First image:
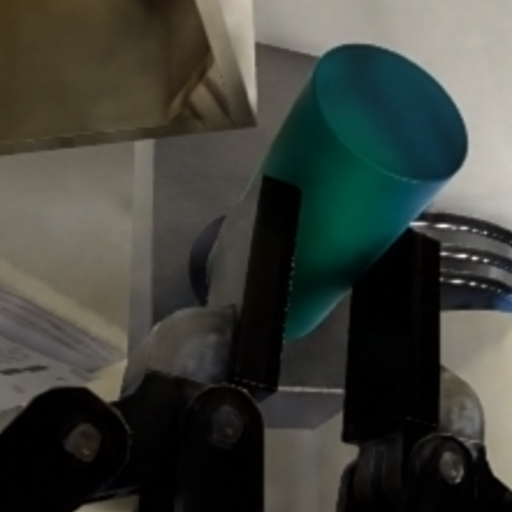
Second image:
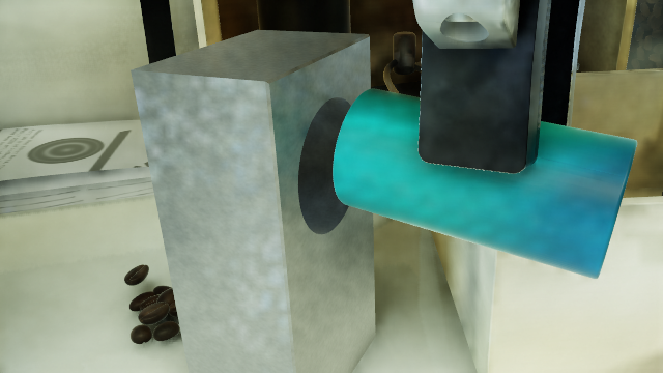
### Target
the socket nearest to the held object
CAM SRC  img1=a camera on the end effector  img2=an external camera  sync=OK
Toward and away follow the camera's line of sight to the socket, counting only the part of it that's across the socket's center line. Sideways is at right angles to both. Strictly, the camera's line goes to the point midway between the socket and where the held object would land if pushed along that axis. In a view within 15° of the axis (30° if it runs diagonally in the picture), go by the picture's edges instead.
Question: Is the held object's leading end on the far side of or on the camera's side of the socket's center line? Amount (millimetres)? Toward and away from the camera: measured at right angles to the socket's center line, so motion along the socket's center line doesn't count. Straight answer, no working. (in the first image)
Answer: 5 mm to the camera's side
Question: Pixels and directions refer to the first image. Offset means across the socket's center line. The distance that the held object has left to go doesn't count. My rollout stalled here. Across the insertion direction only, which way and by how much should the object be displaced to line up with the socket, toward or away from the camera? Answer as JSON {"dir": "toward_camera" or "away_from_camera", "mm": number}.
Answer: {"dir": "away_from_camera", "mm": 5}
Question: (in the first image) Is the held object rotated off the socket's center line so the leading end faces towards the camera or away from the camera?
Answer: Towards
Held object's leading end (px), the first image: (268, 283)
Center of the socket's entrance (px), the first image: (261, 274)
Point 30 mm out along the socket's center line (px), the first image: (305, 212)
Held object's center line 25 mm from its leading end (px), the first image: (311, 222)
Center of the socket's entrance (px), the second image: (332, 166)
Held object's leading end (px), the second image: (360, 147)
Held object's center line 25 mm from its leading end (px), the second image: (458, 171)
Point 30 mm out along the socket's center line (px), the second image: (447, 183)
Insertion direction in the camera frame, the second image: [-0.89, -0.15, 0.42]
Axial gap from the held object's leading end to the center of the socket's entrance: 8 mm
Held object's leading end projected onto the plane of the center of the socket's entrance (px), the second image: (333, 143)
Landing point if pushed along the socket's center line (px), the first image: (258, 296)
